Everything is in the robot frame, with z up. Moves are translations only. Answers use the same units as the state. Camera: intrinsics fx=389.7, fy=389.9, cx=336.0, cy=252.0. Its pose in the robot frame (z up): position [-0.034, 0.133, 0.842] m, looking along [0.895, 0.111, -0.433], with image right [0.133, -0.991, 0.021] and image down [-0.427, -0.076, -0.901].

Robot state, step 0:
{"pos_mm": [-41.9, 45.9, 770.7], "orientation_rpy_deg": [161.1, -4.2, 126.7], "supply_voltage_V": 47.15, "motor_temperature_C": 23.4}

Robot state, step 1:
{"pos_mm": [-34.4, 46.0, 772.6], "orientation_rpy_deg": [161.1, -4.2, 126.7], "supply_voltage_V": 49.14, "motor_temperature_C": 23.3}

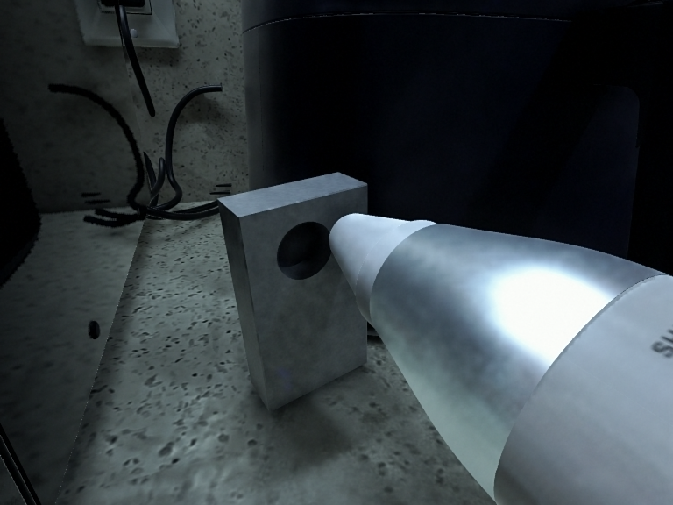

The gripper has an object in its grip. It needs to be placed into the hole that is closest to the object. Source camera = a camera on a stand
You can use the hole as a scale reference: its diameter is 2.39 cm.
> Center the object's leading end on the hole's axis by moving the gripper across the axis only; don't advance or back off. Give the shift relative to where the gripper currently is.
[-9.5, 11.2, -6.0]
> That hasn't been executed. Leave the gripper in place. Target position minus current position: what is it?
[0.0, 0.0, 0.0]
